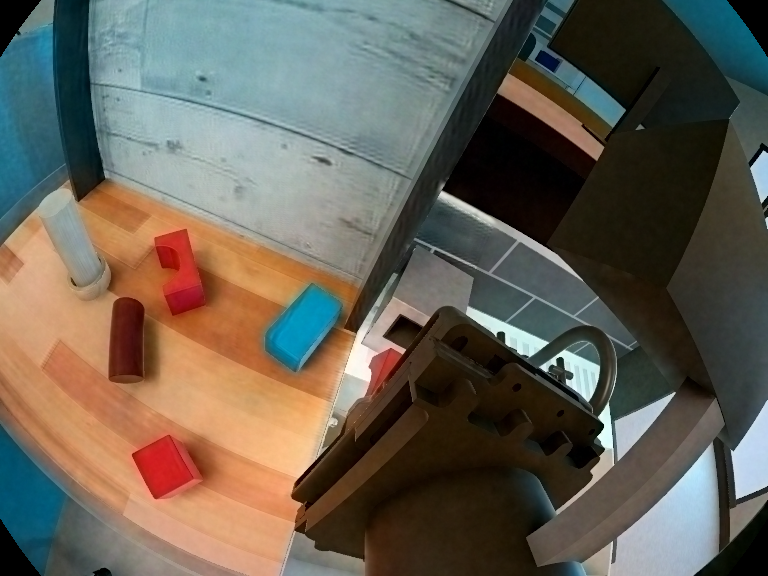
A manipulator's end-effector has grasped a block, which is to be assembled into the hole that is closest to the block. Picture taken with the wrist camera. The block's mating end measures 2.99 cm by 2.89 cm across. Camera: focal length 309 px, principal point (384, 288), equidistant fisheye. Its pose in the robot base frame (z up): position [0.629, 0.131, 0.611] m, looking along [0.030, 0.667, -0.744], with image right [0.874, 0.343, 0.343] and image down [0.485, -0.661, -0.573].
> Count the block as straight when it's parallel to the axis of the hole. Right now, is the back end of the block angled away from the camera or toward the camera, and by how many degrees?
Away from the camera, 9 degrees
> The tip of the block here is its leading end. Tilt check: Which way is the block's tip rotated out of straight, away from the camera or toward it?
The tip is rotated 9° toward the camera.
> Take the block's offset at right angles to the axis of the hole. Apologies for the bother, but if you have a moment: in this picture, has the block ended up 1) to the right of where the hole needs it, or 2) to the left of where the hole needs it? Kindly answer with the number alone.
2
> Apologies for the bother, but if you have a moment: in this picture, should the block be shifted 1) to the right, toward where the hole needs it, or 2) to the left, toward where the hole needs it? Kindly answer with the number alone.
1
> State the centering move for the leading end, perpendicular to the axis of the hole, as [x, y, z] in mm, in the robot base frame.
[1.7, 0.0, 0.6]
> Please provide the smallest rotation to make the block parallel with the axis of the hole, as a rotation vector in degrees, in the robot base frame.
[-9, 0, -2]
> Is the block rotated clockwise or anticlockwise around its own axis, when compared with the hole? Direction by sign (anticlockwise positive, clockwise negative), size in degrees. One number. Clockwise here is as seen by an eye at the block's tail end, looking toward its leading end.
-9
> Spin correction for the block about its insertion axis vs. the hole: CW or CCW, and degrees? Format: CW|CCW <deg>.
CCW 9
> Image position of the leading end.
(400, 362)
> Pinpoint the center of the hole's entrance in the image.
(412, 337)
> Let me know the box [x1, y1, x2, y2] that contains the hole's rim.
[384, 315, 442, 356]
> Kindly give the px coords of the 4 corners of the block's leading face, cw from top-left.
(372, 356), (391, 346), (429, 368), (407, 375)
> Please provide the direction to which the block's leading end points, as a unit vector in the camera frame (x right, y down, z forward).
[0.36, -0.76, 0.54]
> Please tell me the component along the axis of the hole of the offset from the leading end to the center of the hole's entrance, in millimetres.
22.3 mm
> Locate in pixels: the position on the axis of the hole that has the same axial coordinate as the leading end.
(402, 363)
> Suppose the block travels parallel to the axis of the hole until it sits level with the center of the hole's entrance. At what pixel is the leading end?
(409, 337)
